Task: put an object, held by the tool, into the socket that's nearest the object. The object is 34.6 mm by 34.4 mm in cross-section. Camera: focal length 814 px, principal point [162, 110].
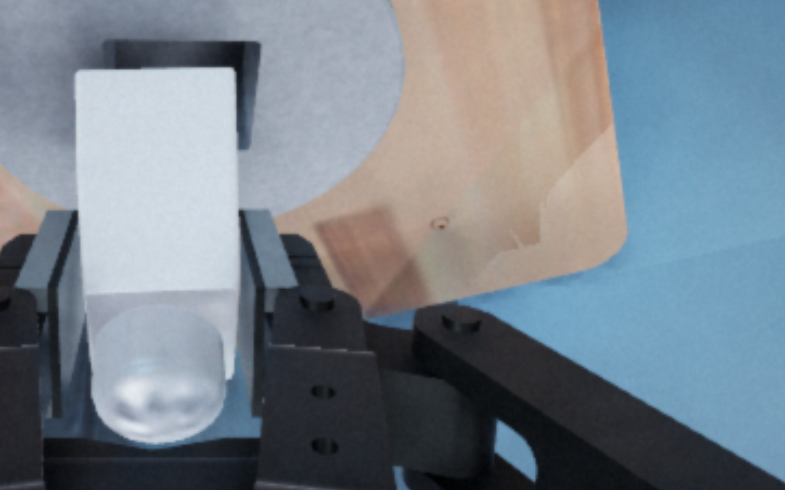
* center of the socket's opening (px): [180, 98]
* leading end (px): [157, 128]
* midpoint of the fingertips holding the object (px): [158, 269]
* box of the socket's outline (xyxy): [102, 39, 262, 150]
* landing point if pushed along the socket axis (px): [158, 99]
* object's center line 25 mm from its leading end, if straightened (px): [156, 214]
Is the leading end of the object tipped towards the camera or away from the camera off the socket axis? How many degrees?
5.2° away
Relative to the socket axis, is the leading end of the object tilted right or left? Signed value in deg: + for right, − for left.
-0.6
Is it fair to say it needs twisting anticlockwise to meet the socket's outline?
No
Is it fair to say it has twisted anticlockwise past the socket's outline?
Yes
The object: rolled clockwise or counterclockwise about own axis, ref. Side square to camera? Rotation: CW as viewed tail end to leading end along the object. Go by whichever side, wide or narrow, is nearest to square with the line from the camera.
counterclockwise
